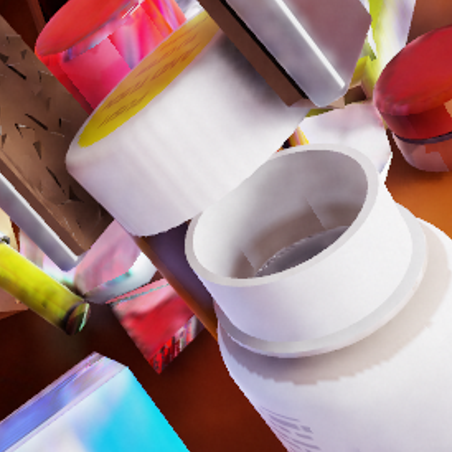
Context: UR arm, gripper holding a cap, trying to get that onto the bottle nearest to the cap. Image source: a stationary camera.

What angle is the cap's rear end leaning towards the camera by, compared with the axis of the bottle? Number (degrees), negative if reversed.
-13

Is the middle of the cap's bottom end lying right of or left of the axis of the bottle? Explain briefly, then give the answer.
Bottom at (219, 145), bottle at (274, 211)
Gap along the axis ≈ 14.7 mm
Pushed straight on, it lands at (263, 213)
Its miss has a component of 10.8 px left
Scale that way ≈ 6.66 px/mm
Offset = 10.8 / 6.66 = 1.6 mm
Answer: Left

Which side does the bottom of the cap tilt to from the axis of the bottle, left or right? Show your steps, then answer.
Bottom at (219, 145)
10 mm back along its center line: (174, 98)
If it were straight, that would be at (187, 94)
The difference has a component of 12.8 px left
At about 7.11 px/mm, that's 12.8 / 7.11 = 1.8 mm
Its rear end leans asin(1.8 / 10) = 10° that way, so its bottom points right
Answer: Right

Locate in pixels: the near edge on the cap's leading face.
(237, 186)

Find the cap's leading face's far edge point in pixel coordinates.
(206, 114)

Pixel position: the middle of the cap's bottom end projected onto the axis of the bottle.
(230, 141)
